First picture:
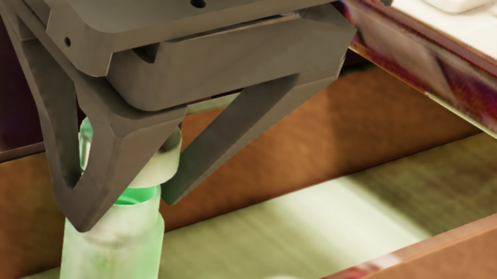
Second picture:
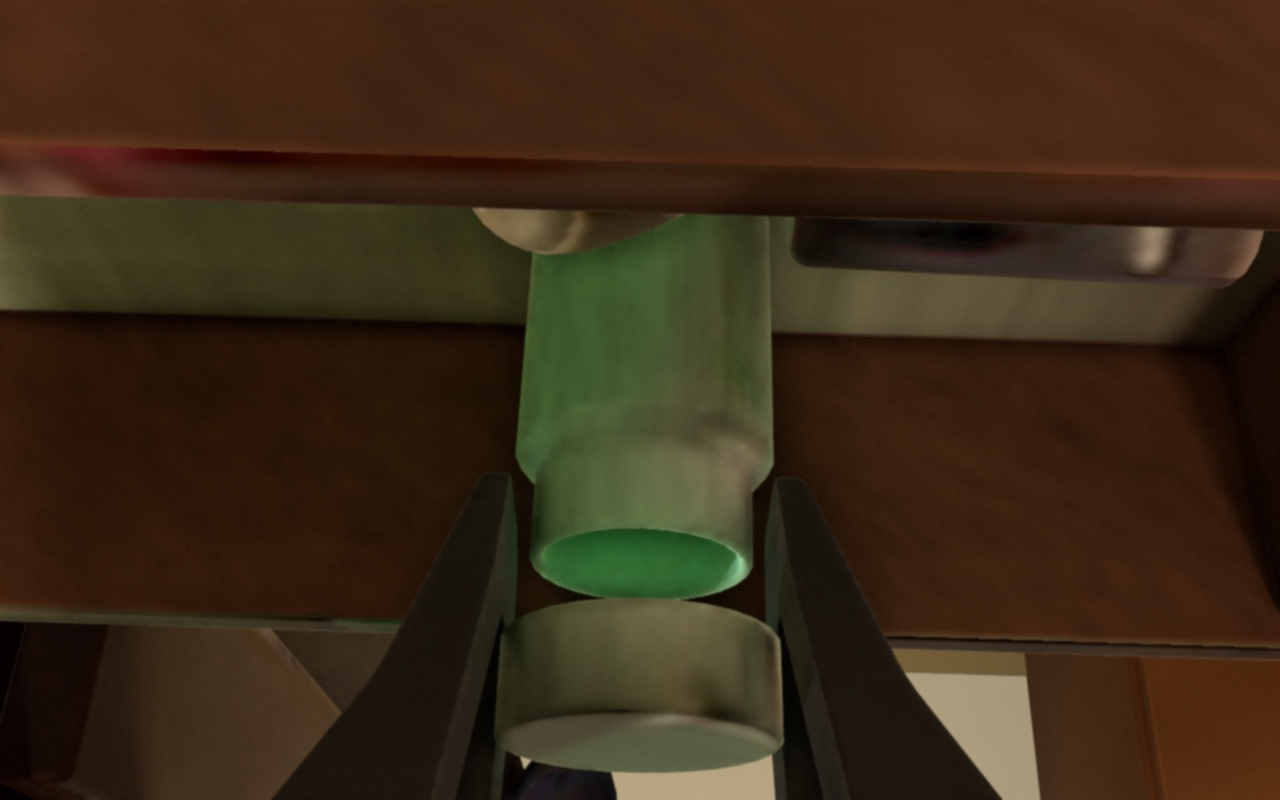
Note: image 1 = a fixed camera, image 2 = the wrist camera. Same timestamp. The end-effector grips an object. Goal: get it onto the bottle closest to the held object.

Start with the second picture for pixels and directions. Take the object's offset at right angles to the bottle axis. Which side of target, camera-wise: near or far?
Near.
